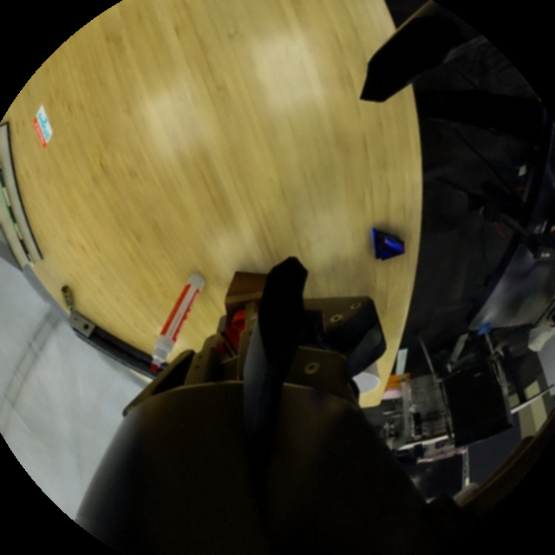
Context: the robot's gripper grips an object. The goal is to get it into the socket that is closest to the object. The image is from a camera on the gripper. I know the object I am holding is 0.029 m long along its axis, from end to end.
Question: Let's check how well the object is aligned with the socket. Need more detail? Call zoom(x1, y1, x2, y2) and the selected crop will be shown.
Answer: zoom(190, 270, 290, 370)
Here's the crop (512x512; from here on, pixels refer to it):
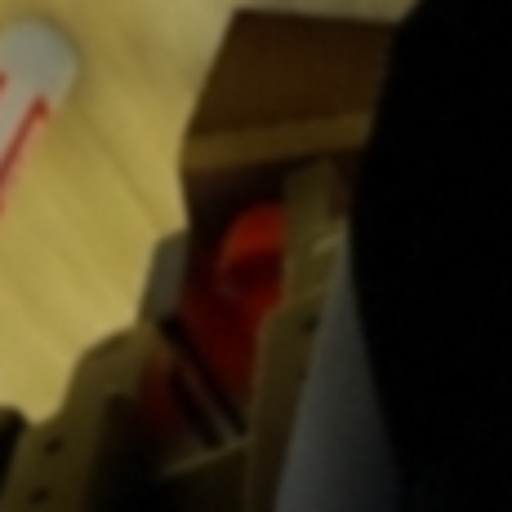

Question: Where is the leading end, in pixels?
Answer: (275, 249)

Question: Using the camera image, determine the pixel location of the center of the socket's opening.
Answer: (276, 245)

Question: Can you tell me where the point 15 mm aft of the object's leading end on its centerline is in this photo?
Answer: (275, 286)

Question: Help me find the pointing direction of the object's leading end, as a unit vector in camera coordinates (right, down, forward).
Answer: [-0.15, -0.19, 0.97]

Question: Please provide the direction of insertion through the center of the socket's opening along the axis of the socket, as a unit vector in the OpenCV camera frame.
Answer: [-0.20, -0.18, 0.96]

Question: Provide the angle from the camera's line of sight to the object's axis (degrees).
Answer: 21.5

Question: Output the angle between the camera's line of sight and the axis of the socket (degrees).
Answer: 20.9

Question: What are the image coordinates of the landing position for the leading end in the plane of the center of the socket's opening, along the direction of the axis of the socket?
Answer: (274, 246)

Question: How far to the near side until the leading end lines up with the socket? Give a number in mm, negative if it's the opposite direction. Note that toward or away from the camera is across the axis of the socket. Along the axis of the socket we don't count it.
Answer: 0.0
